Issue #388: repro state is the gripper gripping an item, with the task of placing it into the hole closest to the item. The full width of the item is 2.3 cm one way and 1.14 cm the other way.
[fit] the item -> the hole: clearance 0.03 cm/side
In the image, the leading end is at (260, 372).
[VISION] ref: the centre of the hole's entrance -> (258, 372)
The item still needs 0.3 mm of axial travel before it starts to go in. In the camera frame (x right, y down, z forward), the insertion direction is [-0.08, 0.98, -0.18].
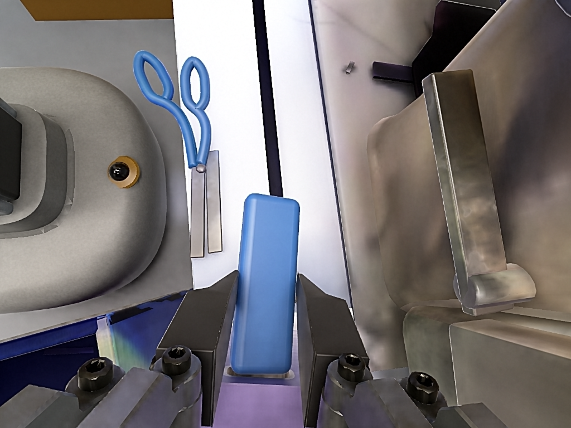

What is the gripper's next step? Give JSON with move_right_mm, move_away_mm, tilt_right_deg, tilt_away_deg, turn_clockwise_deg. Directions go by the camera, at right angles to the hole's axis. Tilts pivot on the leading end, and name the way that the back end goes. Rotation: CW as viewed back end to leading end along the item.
{"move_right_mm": -0.7, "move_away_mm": 2.0, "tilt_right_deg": 0, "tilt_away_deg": -1, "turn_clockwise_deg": 12}

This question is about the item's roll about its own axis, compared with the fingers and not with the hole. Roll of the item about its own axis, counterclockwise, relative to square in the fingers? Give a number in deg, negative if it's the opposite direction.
13

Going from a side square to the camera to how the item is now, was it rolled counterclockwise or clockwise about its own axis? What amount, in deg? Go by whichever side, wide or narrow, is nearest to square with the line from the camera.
counterclockwise, 14°

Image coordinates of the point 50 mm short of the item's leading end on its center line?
(270, 239)

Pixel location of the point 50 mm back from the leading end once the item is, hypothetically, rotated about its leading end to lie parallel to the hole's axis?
(271, 239)

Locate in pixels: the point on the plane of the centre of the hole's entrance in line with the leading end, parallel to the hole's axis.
(260, 373)
